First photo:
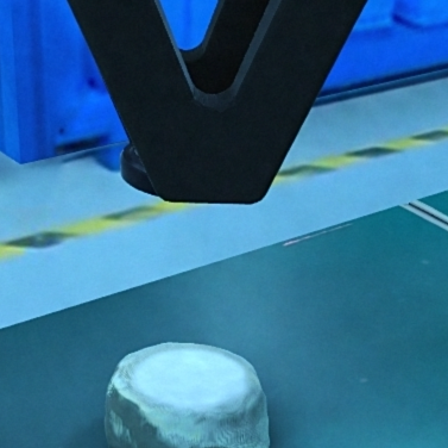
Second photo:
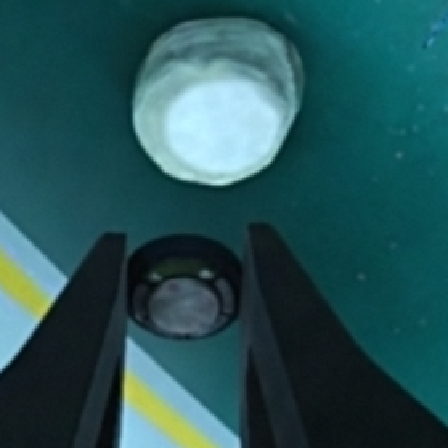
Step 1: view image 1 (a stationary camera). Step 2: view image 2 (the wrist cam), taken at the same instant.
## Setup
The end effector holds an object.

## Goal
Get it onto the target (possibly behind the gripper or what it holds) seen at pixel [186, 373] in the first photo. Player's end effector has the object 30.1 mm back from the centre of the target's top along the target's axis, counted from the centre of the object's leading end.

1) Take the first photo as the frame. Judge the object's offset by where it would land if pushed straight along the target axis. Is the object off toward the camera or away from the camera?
away from the camera

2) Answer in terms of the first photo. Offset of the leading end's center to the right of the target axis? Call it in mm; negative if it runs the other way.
-2

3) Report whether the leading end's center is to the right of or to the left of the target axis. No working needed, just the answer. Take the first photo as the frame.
left
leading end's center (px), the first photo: x=176, y=176
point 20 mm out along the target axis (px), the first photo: x=188, y=255
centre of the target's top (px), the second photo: x=216, y=131
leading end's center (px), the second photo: x=183, y=281
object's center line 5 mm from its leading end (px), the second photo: x=183, y=308
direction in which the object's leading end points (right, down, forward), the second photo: [0.02, -0.42, 0.91]
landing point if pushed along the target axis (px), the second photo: x=185, y=140
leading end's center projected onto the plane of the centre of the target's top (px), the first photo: x=174, y=357
